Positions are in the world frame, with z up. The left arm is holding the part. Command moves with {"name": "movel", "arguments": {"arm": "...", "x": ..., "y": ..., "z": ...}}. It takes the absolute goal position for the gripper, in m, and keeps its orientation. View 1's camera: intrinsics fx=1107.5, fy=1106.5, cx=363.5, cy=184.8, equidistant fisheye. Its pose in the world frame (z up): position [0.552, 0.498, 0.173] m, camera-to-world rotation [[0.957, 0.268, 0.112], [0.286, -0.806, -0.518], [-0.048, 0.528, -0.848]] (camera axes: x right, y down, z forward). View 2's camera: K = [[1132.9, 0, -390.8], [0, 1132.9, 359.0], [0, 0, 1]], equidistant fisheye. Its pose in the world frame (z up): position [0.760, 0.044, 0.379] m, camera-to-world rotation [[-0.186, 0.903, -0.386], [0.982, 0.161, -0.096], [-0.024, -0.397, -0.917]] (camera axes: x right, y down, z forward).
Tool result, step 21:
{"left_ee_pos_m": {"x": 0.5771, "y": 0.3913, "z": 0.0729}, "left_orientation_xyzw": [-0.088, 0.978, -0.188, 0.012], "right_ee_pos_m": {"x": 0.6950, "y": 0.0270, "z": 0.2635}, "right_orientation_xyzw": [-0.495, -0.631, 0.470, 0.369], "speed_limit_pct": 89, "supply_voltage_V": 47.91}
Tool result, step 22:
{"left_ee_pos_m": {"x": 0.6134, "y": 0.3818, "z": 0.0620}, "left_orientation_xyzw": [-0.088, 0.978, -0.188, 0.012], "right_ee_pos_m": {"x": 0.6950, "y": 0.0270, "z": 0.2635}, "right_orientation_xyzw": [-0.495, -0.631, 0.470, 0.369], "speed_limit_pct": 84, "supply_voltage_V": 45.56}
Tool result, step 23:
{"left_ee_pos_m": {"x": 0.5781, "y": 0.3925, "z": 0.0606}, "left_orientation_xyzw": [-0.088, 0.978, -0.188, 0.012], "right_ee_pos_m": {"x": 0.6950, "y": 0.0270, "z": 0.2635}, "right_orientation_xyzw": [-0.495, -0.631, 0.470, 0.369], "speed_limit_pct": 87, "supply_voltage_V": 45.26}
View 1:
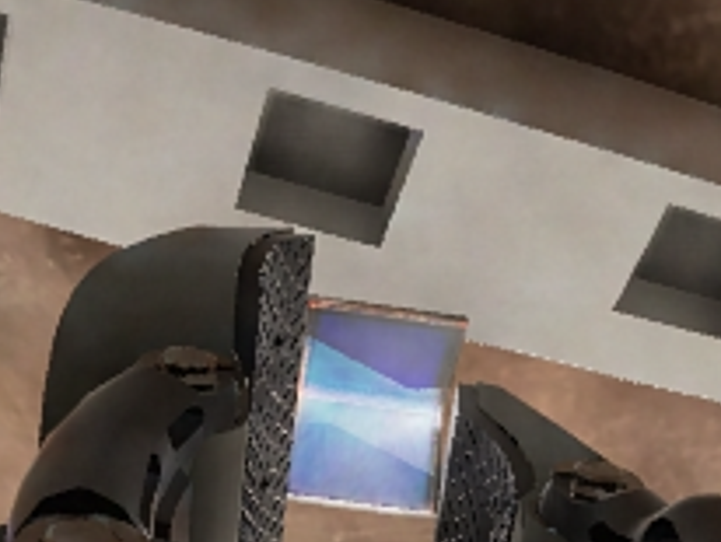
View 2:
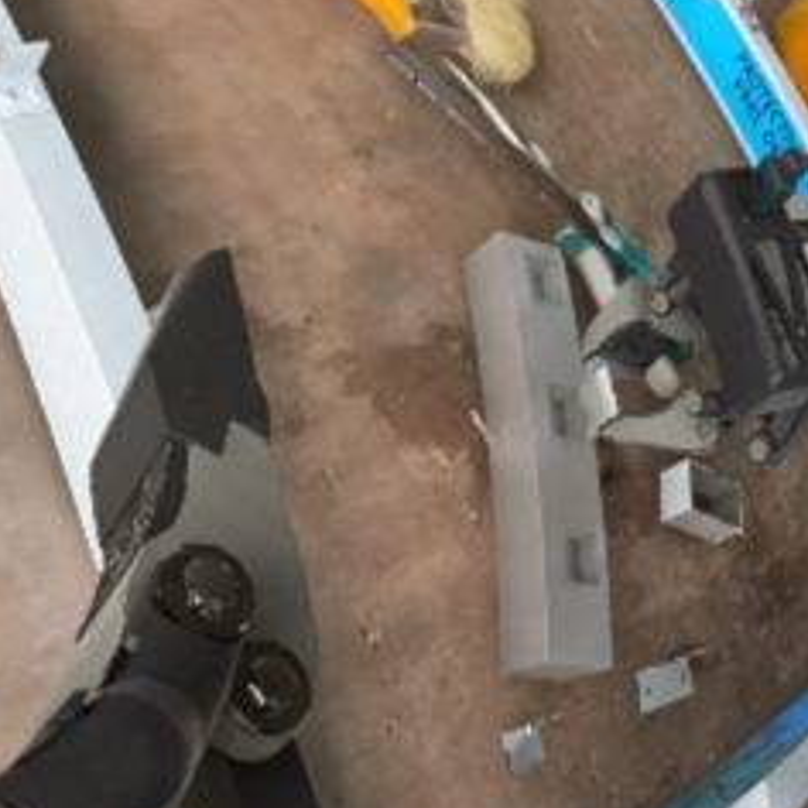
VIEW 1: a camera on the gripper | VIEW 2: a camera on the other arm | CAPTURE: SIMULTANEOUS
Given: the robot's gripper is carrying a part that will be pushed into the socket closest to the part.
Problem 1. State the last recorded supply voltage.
45.26 V

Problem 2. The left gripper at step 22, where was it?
{"x": 0.6134, "y": 0.3818, "z": 0.0620}

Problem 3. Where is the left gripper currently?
{"x": 0.5781, "y": 0.3925, "z": 0.0606}
